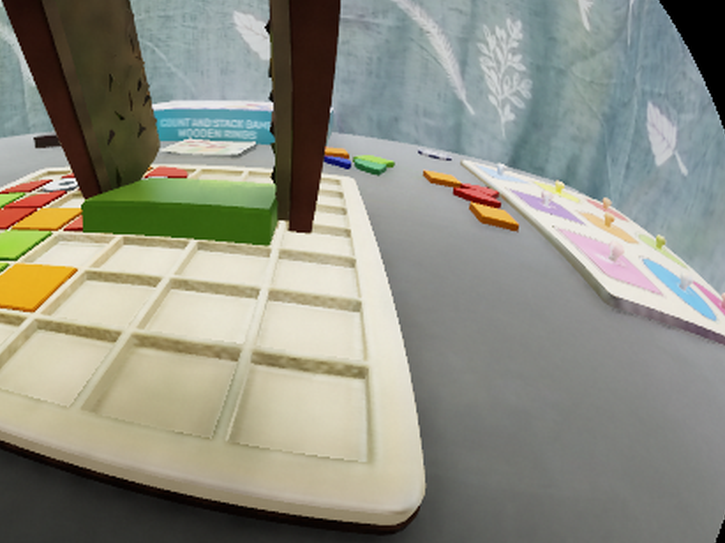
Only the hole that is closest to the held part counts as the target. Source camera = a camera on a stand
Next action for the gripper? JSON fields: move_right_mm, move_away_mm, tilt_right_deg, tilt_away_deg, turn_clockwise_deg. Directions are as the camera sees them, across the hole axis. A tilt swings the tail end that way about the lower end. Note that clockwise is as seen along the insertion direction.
{"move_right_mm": -7.0, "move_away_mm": 0.8, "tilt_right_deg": -3, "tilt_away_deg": -7, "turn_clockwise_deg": 1}
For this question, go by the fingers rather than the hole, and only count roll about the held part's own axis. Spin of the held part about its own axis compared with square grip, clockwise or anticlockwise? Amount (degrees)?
2° anticlockwise
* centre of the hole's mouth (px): [165, 378]
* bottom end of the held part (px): [195, 217]
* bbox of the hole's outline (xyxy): [78, 332, 242, 441]
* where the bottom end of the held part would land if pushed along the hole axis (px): [199, 379]
